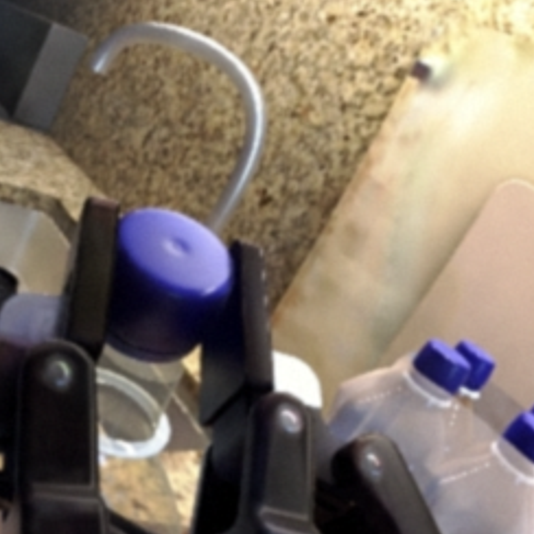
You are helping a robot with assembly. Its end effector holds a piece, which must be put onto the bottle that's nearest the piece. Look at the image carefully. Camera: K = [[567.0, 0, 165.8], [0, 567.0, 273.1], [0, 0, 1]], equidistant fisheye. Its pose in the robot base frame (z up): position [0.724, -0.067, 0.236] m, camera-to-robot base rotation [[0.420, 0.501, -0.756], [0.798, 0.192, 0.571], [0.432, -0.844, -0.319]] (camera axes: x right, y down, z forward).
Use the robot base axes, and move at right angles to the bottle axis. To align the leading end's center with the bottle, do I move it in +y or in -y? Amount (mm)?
+y, 2 mm

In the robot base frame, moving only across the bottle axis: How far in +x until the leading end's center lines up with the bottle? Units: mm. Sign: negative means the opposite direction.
3

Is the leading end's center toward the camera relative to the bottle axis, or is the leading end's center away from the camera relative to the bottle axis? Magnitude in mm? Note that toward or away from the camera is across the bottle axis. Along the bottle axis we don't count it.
away, 2 mm

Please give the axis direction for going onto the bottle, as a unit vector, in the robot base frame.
[0.00, 0.00, -1.00]

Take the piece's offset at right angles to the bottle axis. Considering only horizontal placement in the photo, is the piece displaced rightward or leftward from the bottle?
It's displaced leftward.

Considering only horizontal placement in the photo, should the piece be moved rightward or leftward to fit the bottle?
It should be moved rightward.

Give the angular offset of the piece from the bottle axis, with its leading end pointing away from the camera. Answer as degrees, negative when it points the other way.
19

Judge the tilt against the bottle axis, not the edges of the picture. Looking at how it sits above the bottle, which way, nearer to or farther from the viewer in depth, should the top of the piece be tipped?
Away from the viewer

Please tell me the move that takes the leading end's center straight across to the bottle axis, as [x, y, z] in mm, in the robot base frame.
[3.4, 1.7, 0.0]
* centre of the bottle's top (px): x=140, y=350
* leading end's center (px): x=142, y=314
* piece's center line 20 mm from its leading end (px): x=174, y=252
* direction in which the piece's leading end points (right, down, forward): [-0.37, 0.70, 0.61]
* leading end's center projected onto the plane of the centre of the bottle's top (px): x=128, y=341
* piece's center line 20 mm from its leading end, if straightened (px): x=179, y=240
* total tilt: 19°
